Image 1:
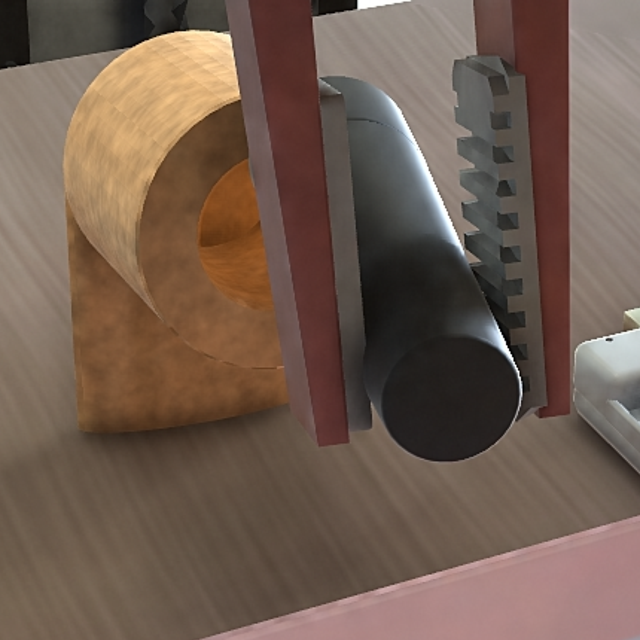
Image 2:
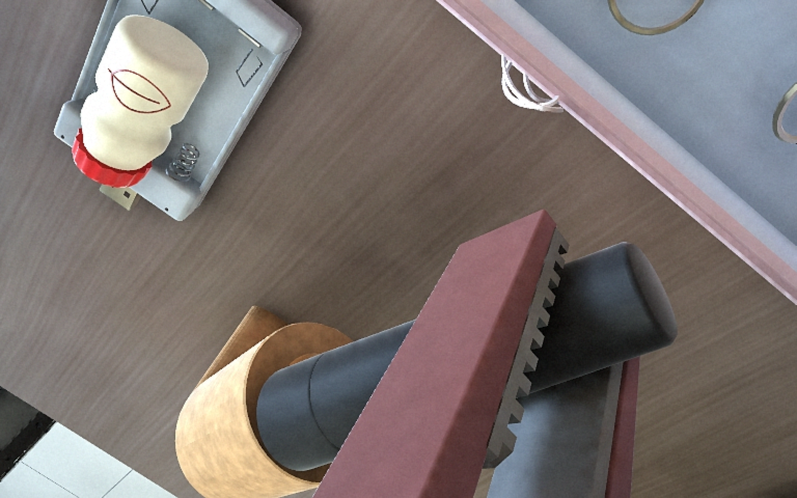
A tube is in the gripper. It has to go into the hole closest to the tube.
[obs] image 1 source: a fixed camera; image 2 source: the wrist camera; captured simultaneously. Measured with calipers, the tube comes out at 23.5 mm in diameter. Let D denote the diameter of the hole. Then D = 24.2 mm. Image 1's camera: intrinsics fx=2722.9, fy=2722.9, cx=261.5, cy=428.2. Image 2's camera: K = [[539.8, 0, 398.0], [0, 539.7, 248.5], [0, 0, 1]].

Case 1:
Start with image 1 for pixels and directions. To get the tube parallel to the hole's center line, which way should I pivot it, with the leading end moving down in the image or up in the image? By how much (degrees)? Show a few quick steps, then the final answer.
Leading end at (329, 152)
50 mm back along its center line: (396, 288)
If it were straight, that would be at (449, 236)
The difference has a component of 49.2 px down in the image
At about 7.64 px/mm, that's 49.2 / 7.64 = 6.4 mm
Its back end leans asin(6.4 / 50) = 7° that way, so its leading end points up in the image
So: 7° down
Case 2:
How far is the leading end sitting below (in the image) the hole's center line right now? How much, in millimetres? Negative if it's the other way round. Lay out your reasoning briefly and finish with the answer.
Leading end at (329, 152), hole at (276, 231)
Gap along the axis ≈ 9.1 mm
Pushed straight in, it lands at (309, 139)
Its miss has a component of 90.4 px up in the image
Scale that way ≈ 6.65 px/mm
Offset = 90.4 / 6.65 = 13.6 mm
So: -13.6
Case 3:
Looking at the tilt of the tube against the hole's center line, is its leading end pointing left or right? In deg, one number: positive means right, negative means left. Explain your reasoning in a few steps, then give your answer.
Leading end at (329, 152)
50 mm back along its center line: (396, 288)
If it were straight, that would be at (449, 236)
The difference has a component of 50.2 px left
At about 7.47 px/mm, that's 50.2 / 7.47 = 6.7 mm
Its back end leans asin(6.7 / 50) = 8° that way, so its leading end points right
So: 8
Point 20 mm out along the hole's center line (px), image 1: (317, 265)
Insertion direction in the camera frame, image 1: [-0.28, -0.31, 0.91]
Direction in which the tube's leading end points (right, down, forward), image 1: [-0.15, -0.43, 0.89]
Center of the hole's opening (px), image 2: (320, 397)
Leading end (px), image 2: (296, 418)
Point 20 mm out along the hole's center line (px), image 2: (363, 377)
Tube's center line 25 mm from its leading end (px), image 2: (373, 390)
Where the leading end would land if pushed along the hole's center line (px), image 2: (277, 426)
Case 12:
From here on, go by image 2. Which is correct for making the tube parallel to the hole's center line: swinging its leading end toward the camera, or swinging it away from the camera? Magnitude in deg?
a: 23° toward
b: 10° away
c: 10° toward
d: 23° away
b
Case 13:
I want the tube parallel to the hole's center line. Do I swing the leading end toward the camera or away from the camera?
Away
